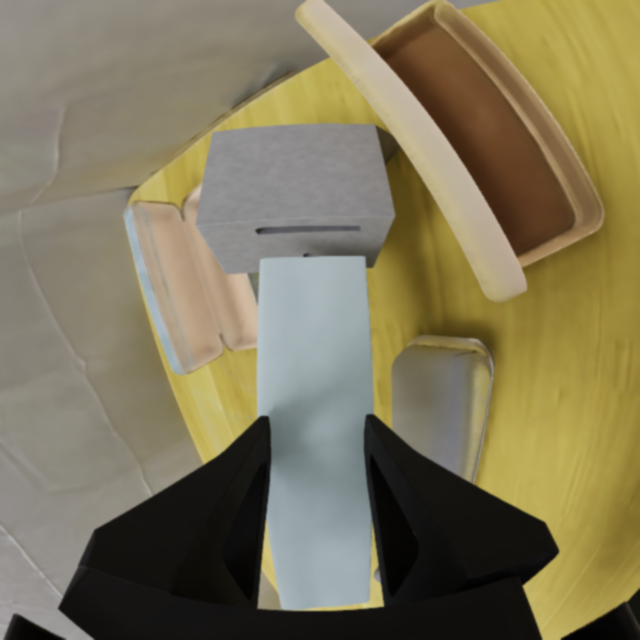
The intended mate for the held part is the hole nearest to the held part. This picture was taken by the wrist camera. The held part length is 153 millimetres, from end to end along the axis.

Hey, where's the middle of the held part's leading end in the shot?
(313, 256)
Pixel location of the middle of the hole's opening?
(308, 228)
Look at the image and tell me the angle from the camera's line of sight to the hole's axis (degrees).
59°
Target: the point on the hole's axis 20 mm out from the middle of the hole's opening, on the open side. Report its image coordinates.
(310, 272)
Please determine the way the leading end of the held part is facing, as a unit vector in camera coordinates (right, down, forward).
[-0.03, -0.99, 0.17]
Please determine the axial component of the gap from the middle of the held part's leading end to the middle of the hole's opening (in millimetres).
13.3 mm
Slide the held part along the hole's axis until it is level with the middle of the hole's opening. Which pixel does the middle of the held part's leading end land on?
(312, 228)
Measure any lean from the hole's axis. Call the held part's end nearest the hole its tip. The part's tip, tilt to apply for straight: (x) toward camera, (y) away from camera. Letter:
y
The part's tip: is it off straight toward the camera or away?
Toward, by 5°.
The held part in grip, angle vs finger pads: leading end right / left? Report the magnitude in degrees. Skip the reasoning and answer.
left, 1°
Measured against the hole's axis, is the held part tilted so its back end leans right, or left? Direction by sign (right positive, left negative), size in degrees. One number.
-1
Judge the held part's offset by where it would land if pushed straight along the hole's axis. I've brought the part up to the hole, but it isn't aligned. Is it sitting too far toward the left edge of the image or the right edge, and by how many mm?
The right edge, 1.5 mm
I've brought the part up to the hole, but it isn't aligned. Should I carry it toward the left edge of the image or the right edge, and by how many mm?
The left edge, 1.5 mm
